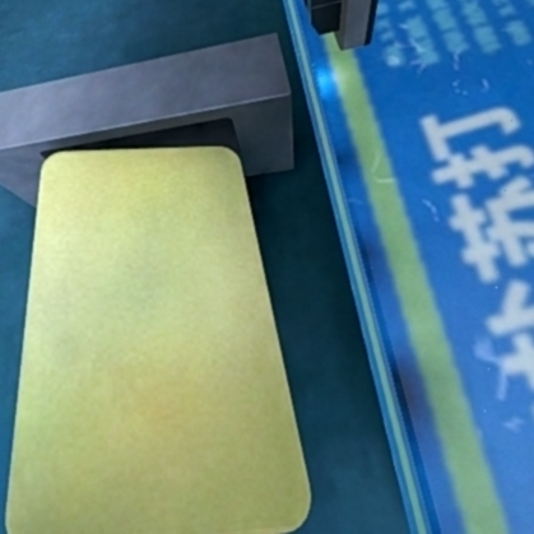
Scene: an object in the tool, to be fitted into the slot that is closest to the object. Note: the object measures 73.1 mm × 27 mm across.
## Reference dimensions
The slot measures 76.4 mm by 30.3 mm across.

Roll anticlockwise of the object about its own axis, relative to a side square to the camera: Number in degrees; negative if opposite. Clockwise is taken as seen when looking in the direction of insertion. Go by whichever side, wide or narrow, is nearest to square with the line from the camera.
-2
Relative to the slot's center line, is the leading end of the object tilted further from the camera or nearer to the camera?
Further
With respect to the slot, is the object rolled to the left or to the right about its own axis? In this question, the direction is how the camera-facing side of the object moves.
Right
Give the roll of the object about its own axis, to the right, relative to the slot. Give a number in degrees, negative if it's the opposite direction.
+18
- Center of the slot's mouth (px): (142, 152)
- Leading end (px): (141, 166)
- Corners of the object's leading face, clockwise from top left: (51, 149), (229, 143), (218, 180), (60, 186)
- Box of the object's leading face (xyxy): [51, 143, 229, 186]
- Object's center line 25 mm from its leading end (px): (144, 224)
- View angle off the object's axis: 57 deg
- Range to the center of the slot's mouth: 18.6 cm
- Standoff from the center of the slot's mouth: 6 mm
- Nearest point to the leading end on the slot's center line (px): (142, 166)
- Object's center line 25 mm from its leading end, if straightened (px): (143, 228)
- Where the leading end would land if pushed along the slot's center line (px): (140, 151)
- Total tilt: 8 deg
